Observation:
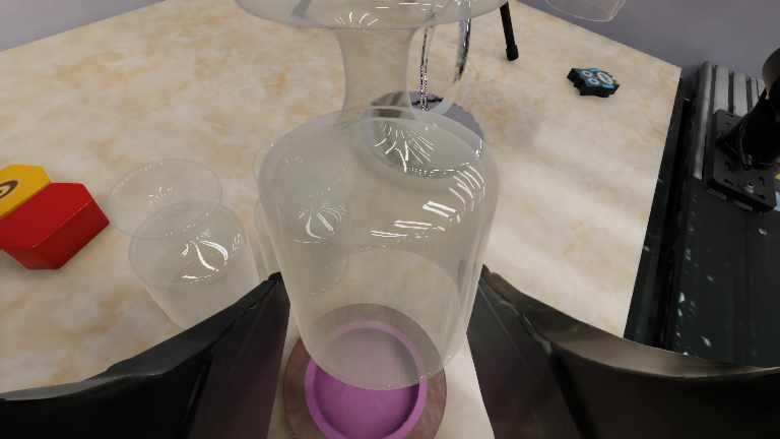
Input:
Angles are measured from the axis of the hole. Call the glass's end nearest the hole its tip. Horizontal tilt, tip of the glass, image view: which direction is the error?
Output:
Right
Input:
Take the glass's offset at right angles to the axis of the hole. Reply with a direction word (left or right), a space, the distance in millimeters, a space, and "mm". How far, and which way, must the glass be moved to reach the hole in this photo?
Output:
right 4.9 mm
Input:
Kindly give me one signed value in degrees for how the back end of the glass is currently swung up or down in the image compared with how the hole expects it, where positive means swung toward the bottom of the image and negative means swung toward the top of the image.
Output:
-11.4°
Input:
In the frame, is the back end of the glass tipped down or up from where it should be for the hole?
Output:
up
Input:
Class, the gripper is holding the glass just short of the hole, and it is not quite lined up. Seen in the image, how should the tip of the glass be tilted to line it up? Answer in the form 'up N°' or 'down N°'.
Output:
up 11.4°
